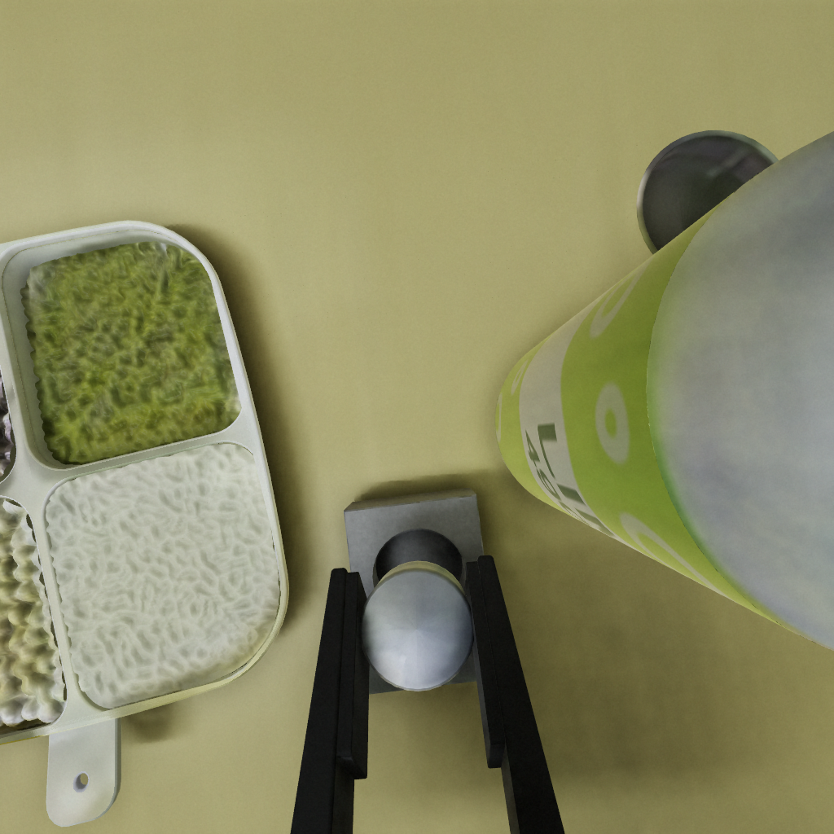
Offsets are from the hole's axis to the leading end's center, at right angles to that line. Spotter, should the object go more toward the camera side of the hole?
Yes
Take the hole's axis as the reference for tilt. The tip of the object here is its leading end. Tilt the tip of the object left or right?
Left
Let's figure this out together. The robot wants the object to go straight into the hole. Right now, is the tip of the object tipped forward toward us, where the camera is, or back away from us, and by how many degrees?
Back away from us, 9 degrees.
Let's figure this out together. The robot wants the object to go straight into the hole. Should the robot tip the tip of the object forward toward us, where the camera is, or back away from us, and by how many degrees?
Forward toward us, 9 degrees.
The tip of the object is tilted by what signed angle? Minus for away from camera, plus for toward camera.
-9°
